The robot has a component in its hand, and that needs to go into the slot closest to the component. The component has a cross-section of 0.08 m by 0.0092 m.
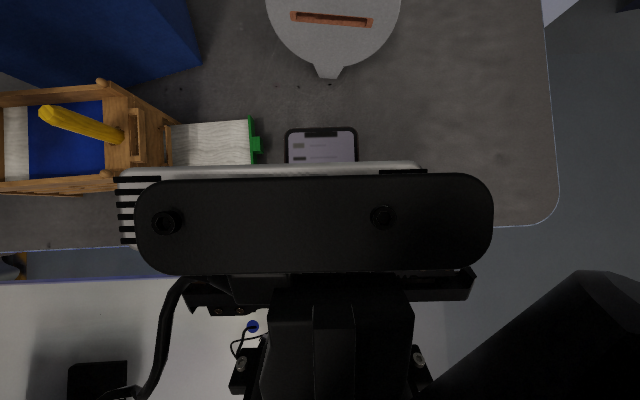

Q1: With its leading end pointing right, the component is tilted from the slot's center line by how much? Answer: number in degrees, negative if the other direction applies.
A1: -7
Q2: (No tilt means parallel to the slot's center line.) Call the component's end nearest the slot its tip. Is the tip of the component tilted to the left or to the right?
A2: The tip is tilted to the left.
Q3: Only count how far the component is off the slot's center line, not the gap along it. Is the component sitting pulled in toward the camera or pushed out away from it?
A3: Pulled in toward the camera, 4.6 mm.
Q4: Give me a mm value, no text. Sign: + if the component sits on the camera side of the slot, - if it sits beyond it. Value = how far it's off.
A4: 4.6
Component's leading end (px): (320, 128)
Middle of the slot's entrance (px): (331, 19)
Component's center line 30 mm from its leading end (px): (321, 155)
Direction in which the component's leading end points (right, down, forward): [-0.03, -1.00, 0.05]
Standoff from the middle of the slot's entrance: 127.4 mm
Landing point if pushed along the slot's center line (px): (331, 15)
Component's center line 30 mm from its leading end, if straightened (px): (318, 155)
